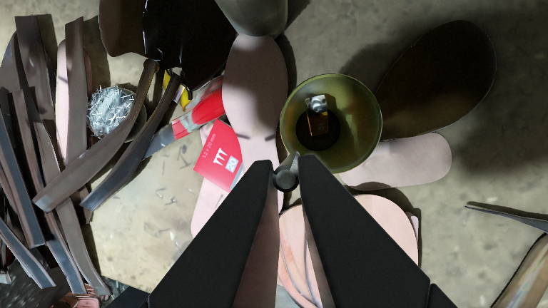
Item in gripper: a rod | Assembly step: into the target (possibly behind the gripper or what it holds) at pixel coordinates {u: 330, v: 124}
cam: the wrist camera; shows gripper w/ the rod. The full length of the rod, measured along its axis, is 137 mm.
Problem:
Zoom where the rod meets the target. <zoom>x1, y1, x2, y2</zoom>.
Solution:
<zoom>230, 30, 470, 270</zoom>
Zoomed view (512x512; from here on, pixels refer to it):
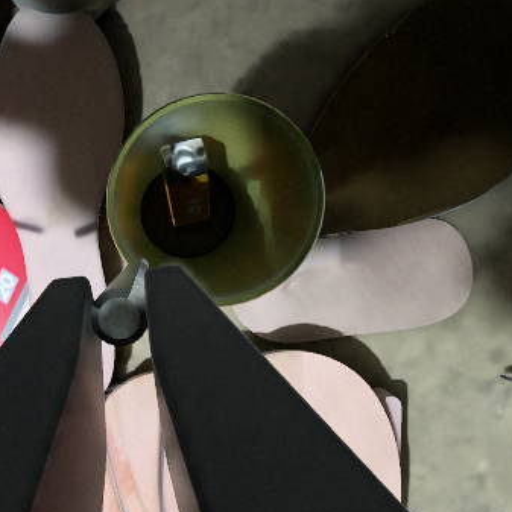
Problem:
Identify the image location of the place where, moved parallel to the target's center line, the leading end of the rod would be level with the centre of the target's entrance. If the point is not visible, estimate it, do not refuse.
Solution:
[139, 264]
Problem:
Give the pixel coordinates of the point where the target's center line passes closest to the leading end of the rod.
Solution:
[214, 201]
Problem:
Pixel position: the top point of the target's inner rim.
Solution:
[215, 96]
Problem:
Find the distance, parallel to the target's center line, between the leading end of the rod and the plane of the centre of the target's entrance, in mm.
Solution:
Hard to tell from nearly end-on: roughly 0 to 10 mm. A look from the side would settle it.
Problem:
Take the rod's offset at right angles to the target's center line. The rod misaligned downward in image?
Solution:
Yes
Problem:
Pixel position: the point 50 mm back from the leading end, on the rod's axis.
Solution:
[136, 272]
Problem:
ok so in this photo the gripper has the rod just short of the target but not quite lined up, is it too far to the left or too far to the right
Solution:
too far to the left
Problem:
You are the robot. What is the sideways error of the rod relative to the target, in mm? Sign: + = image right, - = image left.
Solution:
-25.1 mm
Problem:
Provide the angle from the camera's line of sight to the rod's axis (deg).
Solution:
2 degrees
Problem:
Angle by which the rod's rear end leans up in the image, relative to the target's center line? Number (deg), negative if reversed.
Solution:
1
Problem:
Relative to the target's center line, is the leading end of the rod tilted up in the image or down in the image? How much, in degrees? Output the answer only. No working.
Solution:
down, 1 degree
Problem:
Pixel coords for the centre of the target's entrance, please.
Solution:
[213, 201]
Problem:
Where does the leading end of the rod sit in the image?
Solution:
[139, 264]
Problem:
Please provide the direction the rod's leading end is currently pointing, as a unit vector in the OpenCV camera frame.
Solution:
[0.10, -0.04, 0.99]
